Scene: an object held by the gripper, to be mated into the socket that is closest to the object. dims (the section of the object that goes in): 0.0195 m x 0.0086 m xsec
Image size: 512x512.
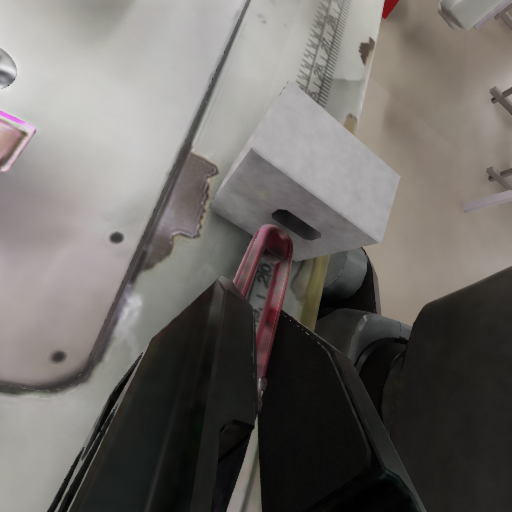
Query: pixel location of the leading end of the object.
[277, 232]
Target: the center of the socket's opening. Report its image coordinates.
[296, 225]
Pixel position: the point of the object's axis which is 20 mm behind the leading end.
[267, 263]
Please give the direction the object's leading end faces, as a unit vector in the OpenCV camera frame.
[0.26, -0.70, 0.67]
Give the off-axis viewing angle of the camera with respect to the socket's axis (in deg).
62
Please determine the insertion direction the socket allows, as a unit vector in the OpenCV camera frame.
[0.40, -0.86, 0.31]
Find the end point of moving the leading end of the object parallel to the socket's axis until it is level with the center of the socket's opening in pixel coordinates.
[281, 225]
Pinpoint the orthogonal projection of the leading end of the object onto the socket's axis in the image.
[293, 233]
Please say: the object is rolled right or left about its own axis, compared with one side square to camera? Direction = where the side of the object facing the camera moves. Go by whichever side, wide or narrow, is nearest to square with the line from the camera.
Right
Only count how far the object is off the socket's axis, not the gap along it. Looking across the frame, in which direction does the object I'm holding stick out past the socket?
To the left.
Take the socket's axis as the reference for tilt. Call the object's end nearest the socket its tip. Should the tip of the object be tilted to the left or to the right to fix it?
The tip should be tilted to the right.
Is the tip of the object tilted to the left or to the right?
The tip is tilted to the left.
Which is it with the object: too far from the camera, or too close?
Too far from the camera, 5.0 mm.
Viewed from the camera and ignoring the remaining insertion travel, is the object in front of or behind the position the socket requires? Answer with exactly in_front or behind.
behind
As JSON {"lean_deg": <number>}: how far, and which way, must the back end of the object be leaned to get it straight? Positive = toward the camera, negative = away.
{"lean_deg": -23}
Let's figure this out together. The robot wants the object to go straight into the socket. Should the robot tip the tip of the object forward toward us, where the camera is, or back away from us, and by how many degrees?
Forward toward us, 23 degrees.
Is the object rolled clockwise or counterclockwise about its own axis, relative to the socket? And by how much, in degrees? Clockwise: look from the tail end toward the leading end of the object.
1° clockwise
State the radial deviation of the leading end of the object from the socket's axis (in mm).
8.1
